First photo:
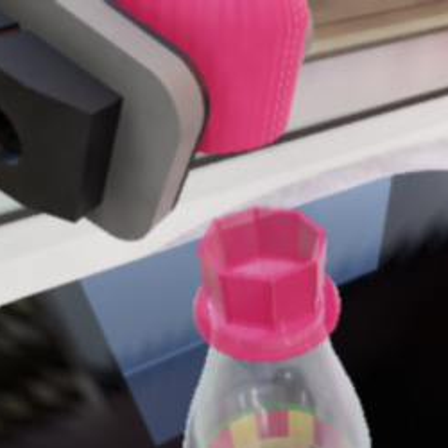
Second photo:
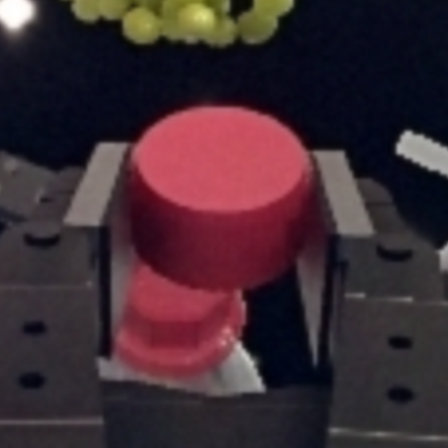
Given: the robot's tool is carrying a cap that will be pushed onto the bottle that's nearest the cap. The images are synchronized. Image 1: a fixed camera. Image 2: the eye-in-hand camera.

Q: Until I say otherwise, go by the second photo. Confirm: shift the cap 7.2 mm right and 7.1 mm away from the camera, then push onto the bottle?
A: No. That move goes the wrong way. Tilt the cap's back end 4° right and 11° towards the camera, pivoting on its bottom. Shift the cap 7.2 mm left and 7.1 mm away from the camera. Then slide it straight on.
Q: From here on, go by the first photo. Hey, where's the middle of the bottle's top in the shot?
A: [262, 239]
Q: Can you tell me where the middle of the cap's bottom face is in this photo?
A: [184, 100]
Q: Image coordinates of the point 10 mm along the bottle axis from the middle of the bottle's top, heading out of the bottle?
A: [258, 191]
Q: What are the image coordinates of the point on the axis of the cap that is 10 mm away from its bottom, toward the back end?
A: [185, 16]
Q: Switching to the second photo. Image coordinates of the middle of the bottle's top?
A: [173, 270]
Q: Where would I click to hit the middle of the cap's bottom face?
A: [218, 227]
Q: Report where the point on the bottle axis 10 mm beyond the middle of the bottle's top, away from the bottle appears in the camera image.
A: [175, 242]
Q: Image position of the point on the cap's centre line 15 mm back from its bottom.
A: [220, 160]
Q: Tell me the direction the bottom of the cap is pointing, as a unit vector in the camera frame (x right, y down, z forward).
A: [-0.02, 0.87, 0.50]
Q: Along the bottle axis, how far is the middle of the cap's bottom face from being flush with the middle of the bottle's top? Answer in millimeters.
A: 26.5 mm
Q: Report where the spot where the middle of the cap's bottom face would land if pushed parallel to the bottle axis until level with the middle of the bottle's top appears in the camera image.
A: [206, 304]
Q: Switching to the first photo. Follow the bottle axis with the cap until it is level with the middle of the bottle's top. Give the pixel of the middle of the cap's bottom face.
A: [211, 253]
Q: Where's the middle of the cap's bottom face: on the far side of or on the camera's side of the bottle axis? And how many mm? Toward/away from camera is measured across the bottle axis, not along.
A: camera's side, 2.5 mm
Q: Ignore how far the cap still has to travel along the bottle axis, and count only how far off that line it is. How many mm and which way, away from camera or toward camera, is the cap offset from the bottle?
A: 2.5 mm toward the camera.
